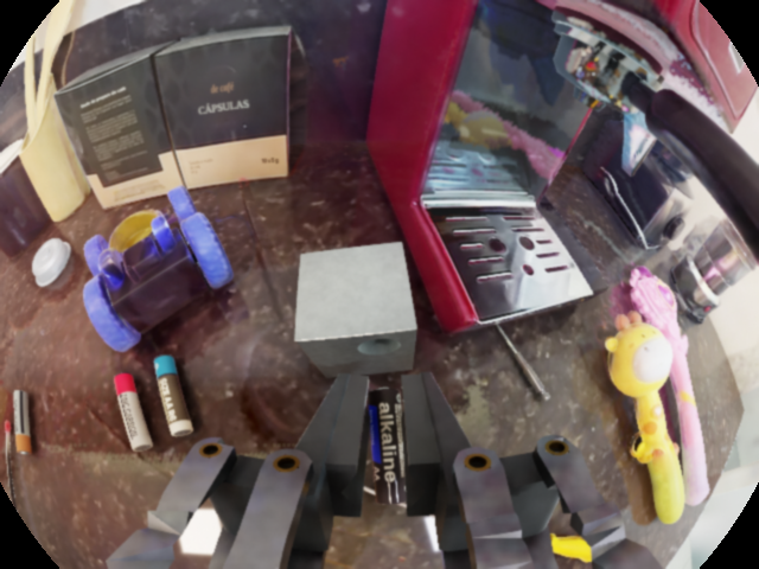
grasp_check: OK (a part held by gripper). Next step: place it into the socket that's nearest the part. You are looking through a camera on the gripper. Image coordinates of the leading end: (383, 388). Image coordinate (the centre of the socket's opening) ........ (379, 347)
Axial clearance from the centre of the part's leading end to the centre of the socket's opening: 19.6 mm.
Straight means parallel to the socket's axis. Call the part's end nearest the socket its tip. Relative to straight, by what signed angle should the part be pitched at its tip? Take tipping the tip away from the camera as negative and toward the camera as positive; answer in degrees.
-4°
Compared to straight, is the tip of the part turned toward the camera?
Yes
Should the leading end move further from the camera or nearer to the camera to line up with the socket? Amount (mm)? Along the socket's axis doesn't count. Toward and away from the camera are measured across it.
0 mm
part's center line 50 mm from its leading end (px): (393, 500)
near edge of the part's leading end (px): (383, 385)
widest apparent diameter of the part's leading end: 31 px
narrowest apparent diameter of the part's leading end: 5 px
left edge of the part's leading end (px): (367, 389)
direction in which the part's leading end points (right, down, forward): [-0.08, -0.87, 0.49]
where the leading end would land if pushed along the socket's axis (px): (379, 347)
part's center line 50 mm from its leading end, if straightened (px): (395, 502)
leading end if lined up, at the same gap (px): (383, 388)
